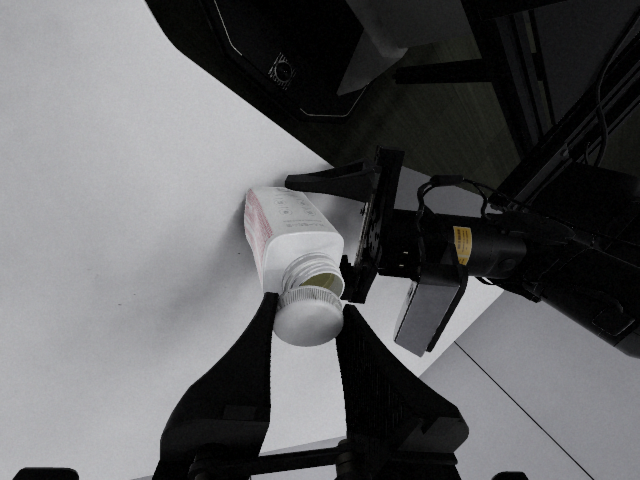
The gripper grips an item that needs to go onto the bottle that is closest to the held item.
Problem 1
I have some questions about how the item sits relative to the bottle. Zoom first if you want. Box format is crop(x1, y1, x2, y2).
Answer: crop(240, 210, 390, 360)
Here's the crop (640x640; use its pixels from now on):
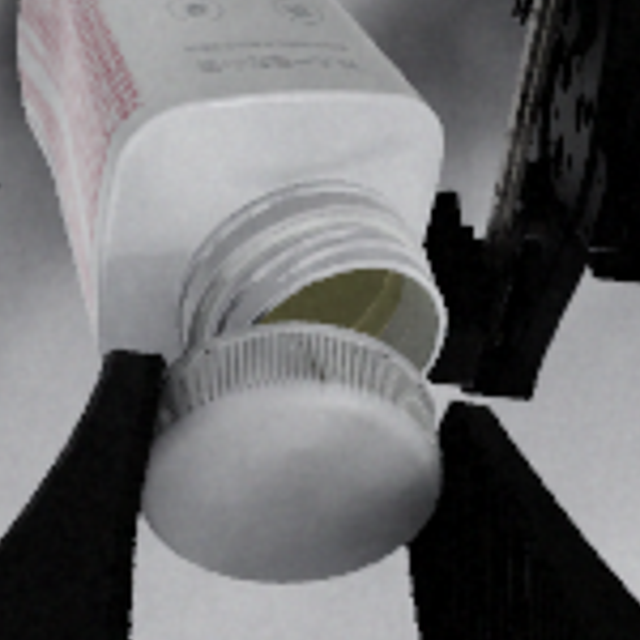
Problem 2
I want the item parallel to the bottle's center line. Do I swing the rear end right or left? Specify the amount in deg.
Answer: right, 19°
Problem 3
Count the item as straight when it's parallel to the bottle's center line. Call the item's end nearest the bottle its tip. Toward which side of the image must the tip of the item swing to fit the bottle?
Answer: Left
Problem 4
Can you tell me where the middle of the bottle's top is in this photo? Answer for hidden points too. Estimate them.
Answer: (339,359)
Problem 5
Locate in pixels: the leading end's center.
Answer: (289,427)
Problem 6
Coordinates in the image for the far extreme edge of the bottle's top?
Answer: (371,427)
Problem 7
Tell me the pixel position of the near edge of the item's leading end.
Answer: (238,327)
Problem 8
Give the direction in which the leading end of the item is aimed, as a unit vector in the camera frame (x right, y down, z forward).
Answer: [-0.06, -0.55, 0.83]
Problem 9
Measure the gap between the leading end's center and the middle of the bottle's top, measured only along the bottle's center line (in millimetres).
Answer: 8.6 mm
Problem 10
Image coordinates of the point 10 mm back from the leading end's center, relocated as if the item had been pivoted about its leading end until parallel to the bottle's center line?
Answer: (315,483)
